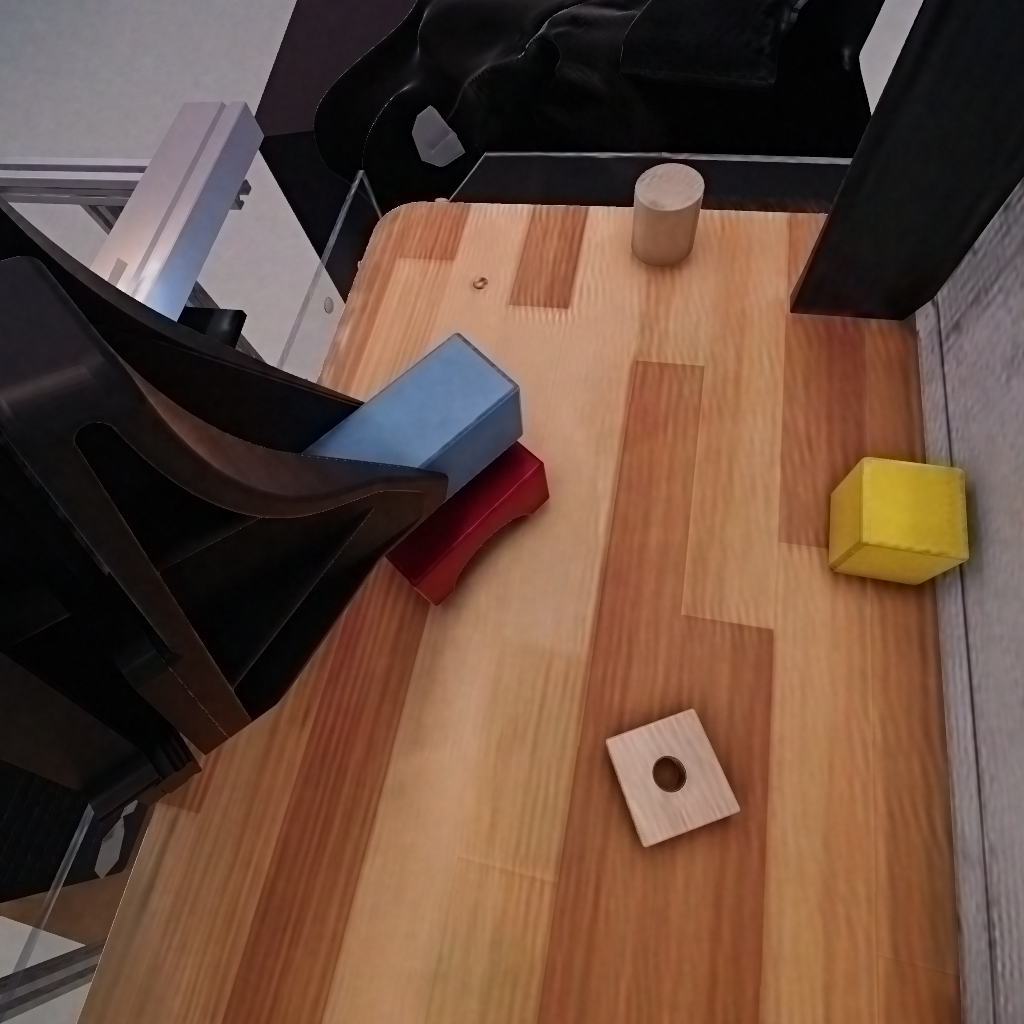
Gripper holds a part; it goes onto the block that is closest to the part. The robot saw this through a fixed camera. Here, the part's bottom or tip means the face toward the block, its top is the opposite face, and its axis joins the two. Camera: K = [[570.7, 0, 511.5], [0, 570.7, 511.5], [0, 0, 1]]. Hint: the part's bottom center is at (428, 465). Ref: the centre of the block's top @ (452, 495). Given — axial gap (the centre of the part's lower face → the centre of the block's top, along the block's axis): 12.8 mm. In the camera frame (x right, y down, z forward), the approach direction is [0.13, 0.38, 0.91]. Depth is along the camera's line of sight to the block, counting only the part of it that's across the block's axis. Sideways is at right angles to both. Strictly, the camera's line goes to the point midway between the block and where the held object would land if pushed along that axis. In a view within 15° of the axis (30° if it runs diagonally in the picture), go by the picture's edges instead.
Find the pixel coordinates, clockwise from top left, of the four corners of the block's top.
(358, 528), (486, 413), (545, 462), (413, 587)
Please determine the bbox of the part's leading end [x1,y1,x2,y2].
[329, 383, 525, 557]
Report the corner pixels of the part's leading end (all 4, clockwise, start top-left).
(329, 497), (469, 383), (525, 434), (381, 557)
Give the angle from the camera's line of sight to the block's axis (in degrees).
28
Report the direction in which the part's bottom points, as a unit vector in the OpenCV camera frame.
[0.07, 0.36, 0.93]
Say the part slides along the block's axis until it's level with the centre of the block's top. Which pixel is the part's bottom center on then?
(438, 482)
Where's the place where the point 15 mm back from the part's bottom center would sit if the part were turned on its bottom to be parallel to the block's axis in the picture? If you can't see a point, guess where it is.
(414, 442)
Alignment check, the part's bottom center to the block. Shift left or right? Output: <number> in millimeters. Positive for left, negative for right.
-1.9
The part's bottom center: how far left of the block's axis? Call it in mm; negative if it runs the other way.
1.9
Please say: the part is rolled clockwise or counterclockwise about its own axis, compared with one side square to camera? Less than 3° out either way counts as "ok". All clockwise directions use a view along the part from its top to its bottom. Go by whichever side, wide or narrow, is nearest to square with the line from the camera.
counterclockwise
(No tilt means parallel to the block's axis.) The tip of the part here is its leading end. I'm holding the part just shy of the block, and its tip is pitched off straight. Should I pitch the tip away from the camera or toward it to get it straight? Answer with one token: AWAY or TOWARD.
TOWARD
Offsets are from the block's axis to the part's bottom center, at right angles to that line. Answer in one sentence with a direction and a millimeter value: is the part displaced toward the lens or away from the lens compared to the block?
It is displaced 6.9 mm away from the lens.
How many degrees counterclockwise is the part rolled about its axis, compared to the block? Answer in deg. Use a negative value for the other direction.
-2
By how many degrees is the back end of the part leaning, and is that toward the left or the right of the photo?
3°, toward the right.
